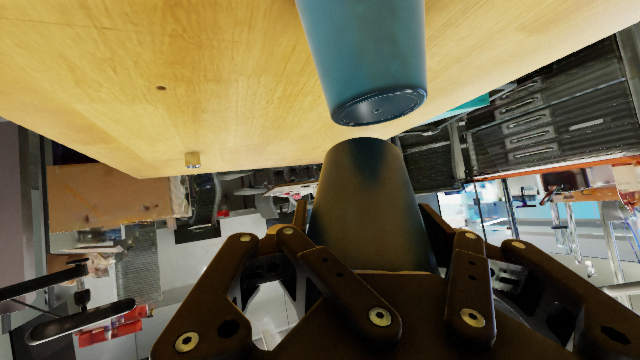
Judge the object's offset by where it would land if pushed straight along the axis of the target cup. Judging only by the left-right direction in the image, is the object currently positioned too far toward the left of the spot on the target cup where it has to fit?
Yes
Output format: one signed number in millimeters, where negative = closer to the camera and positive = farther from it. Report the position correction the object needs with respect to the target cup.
-33.6
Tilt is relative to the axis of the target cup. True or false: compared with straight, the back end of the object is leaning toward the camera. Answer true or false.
true
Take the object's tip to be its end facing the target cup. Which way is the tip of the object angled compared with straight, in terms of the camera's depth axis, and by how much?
Away from the camera, 27°
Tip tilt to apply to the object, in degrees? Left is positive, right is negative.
+5°
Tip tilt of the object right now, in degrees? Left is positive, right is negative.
-5°
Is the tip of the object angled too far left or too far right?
Too far right
